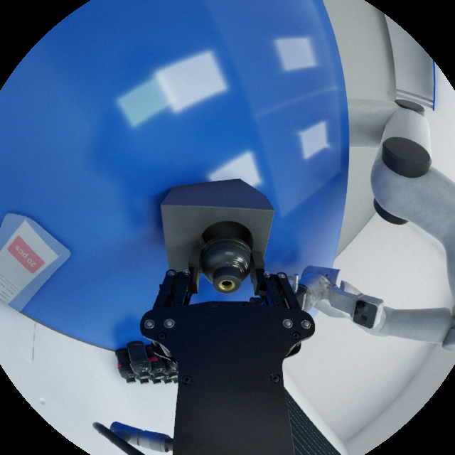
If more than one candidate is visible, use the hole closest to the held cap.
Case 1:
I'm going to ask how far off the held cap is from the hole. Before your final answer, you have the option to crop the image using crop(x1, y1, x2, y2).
crop(160, 200, 270, 310)
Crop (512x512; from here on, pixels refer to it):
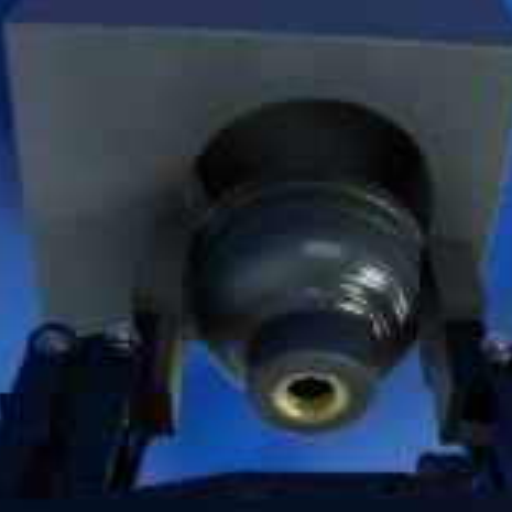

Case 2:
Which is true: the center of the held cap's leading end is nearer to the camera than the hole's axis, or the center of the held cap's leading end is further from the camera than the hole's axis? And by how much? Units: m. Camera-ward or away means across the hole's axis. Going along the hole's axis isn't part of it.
further, 0.007 m

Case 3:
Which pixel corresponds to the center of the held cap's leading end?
(307, 264)

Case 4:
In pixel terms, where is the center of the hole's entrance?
(310, 207)

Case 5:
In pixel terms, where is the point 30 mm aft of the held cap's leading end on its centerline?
(310, 392)

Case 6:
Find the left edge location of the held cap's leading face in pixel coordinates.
(189, 267)

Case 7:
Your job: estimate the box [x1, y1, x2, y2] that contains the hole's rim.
[185, 98, 434, 300]

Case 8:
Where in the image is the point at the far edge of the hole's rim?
(314, 300)

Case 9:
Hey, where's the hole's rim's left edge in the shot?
(186, 212)

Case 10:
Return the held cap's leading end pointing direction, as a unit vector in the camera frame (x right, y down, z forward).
[-0.02, -0.51, 0.86]

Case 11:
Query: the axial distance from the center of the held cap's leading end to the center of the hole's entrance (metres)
0.007 m

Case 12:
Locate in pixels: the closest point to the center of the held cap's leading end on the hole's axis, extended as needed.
(311, 232)

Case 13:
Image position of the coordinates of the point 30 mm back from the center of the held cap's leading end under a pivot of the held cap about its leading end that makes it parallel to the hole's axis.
(312, 392)

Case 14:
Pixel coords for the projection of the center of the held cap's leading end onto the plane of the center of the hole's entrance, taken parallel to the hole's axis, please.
(306, 239)
